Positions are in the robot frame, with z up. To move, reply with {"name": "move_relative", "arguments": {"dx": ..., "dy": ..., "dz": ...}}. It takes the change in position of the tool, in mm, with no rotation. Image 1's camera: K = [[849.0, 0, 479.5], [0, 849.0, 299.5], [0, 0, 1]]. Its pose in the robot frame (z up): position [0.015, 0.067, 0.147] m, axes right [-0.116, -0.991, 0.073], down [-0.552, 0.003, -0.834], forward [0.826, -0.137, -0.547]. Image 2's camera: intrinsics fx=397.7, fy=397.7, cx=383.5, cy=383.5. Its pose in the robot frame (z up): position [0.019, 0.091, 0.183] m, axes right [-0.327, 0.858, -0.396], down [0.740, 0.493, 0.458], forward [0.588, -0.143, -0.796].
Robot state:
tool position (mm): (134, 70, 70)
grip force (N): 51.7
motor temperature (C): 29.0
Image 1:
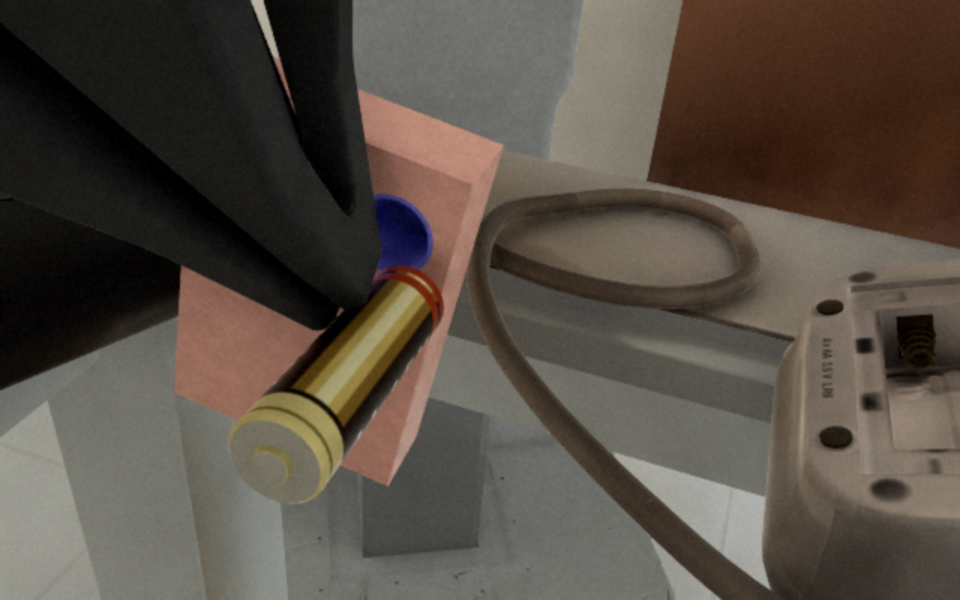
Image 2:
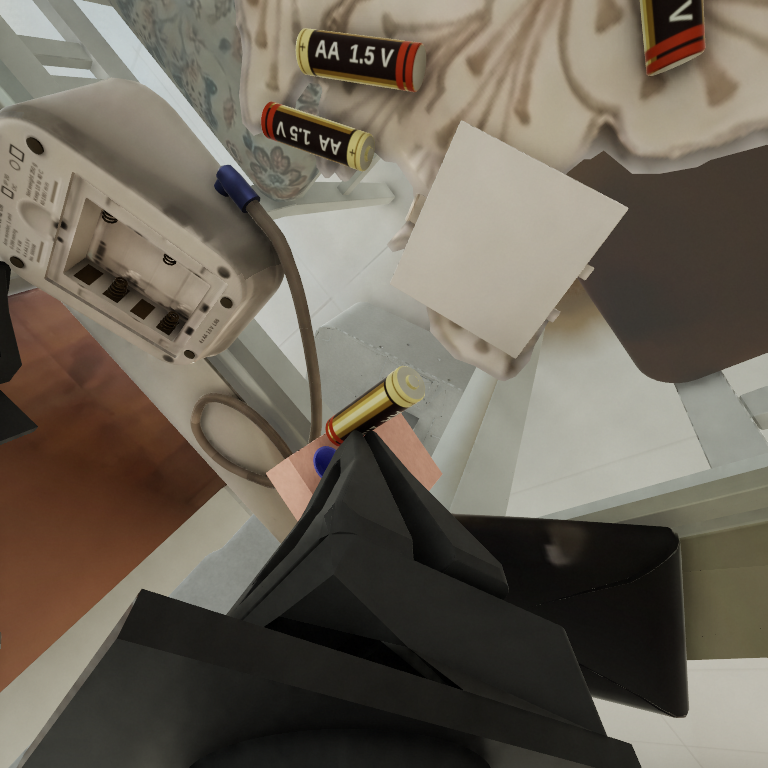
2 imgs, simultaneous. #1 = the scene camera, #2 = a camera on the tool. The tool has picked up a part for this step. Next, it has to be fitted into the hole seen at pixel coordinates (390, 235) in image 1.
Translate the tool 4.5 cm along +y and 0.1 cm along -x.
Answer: {"name": "move_relative", "arguments": {"dx": -1, "dy": 45, "dz": 0}}
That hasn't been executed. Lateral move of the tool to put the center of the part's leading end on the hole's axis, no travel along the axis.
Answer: {"name": "move_relative", "arguments": {"dx": 4, "dy": 8, "dz": 4}}
